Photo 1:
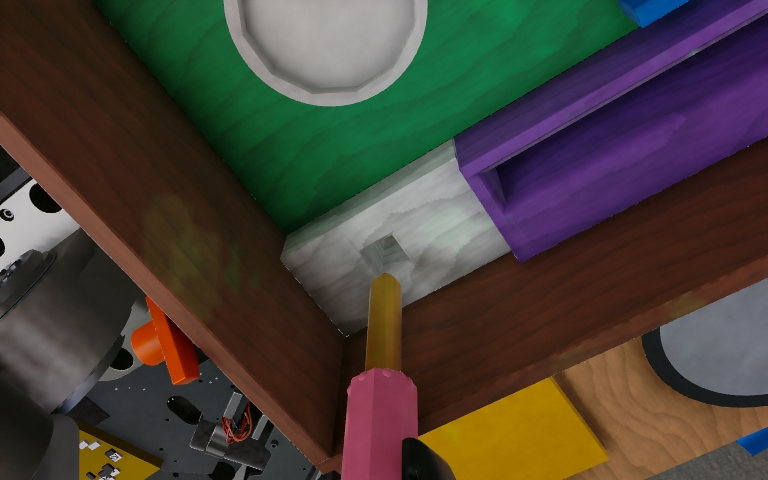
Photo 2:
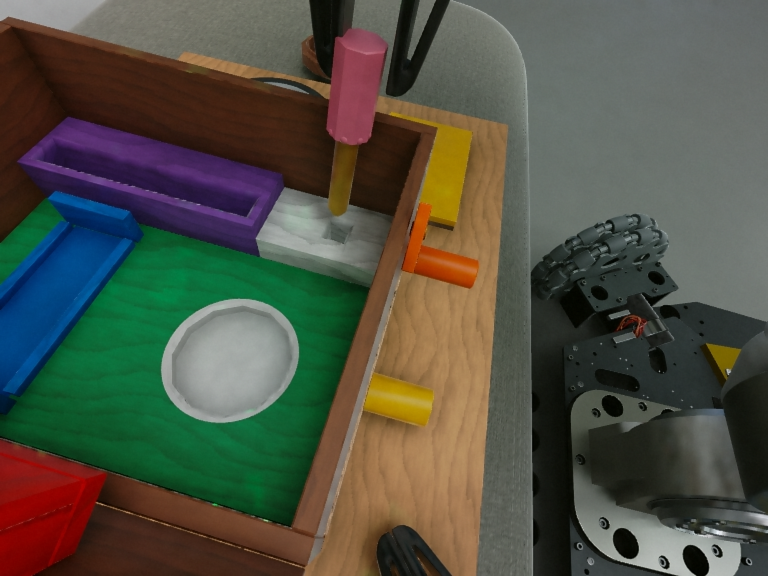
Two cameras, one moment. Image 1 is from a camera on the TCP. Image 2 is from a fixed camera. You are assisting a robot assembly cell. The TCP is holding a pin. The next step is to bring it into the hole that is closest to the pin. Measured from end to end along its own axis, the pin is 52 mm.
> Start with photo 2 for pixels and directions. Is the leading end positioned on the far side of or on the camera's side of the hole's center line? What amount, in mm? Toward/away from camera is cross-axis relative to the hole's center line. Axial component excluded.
0.3 mm to the camera's side
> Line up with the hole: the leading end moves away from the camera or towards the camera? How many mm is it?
0.3 mm away
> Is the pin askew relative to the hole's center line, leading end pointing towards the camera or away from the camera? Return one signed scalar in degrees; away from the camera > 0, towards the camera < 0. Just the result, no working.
-5
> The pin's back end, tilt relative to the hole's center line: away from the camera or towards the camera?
away
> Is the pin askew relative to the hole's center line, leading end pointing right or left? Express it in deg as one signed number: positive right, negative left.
-6
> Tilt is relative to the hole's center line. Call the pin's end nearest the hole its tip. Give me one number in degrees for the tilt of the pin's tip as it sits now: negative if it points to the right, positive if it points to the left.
+6°
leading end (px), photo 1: (386, 278)
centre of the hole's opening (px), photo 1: (387, 257)
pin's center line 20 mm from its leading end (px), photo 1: (383, 350)
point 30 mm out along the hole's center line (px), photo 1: (384, 345)
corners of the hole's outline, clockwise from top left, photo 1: (360, 252), (393, 233), (414, 262), (381, 279)
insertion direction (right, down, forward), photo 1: [0.02, -0.49, 0.87]
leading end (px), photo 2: (336, 213)
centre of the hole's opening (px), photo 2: (337, 230)
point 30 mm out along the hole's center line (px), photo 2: (338, 160)
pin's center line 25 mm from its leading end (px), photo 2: (346, 146)
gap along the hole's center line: 8.9 mm
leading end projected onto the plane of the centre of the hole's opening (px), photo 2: (336, 231)
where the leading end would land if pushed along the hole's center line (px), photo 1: (387, 255)
